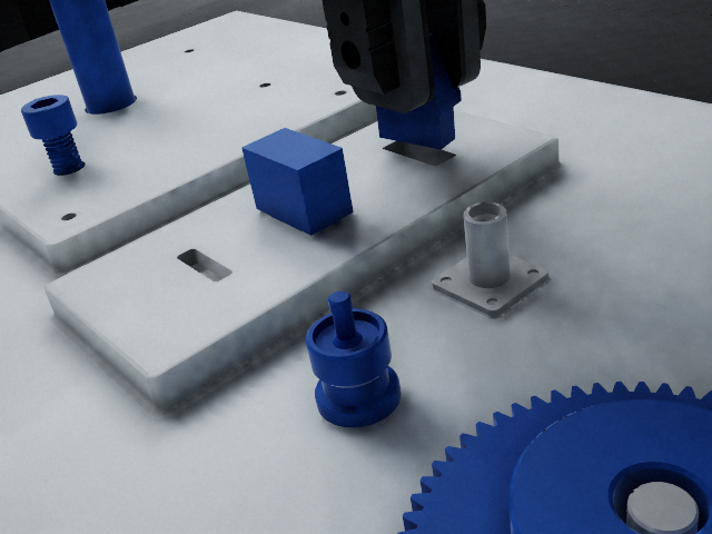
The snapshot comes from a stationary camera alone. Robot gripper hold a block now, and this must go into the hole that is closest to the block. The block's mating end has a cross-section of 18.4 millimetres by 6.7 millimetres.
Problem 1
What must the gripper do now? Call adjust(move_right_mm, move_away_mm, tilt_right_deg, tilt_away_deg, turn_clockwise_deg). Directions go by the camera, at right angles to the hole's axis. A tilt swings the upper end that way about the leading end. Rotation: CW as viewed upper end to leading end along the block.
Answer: adjust(0.1, 0.2, -1, 1, 10)
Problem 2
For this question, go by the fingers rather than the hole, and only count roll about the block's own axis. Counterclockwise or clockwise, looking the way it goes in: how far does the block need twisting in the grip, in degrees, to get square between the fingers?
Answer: clockwise, 12 degrees
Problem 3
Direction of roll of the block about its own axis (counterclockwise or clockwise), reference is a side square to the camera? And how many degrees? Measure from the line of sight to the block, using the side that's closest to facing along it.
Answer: clockwise, 36 deg
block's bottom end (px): (416, 138)
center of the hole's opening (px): (418, 151)
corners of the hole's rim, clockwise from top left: (381, 148), (402, 137), (457, 153), (436, 165)
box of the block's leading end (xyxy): [379, 127, 455, 149]
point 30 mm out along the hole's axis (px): (405, 33)
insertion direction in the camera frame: [0.15, 0.83, 0.53]
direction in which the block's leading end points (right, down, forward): [0.12, 0.83, 0.54]
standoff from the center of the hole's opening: 3.7 mm
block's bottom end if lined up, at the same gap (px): (417, 137)
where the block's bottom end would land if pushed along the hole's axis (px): (418, 151)
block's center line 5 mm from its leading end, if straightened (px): (414, 119)
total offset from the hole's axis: 0.2 mm
